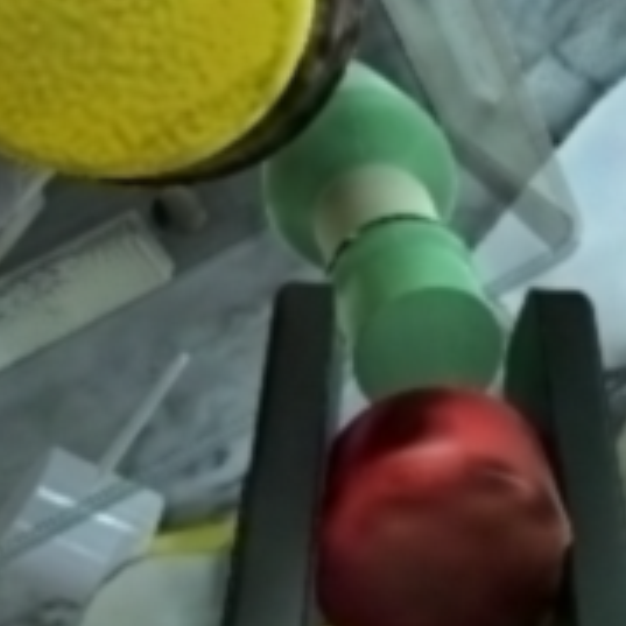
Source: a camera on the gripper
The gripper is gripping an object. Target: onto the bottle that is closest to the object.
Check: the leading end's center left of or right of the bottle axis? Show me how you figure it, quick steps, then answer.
Leading end at [435, 480], bottle at [430, 356]
Gap along the axis ≈ 24.9 mm
Pushed straight on, it lands at [396, 361]
Its miss has a component of 33.9 px left
Scale that way ≈ 7.24 px/mm
Offset = 33.9 / 7.24 = 4.7 mm
=> Left

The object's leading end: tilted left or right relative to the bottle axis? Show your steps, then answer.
Leading end at [435, 480]
10 mm back along its center line: [438, 554]
If it were straight, that would be at [458, 552]
The difference has a component of 19.3 px left
At about 10.99 px/mm, that's 19.3 / 10.99 = 1.8 mm
Its rear end leans asin(1.8 / 10) = 10° that way, so its leading end points right
=> Right

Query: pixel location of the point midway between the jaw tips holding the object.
[433, 326]

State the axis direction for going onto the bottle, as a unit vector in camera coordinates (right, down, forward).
[-0.22, -0.34, 0.91]

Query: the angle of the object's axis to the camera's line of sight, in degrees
40°

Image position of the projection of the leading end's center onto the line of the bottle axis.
[479, 472]
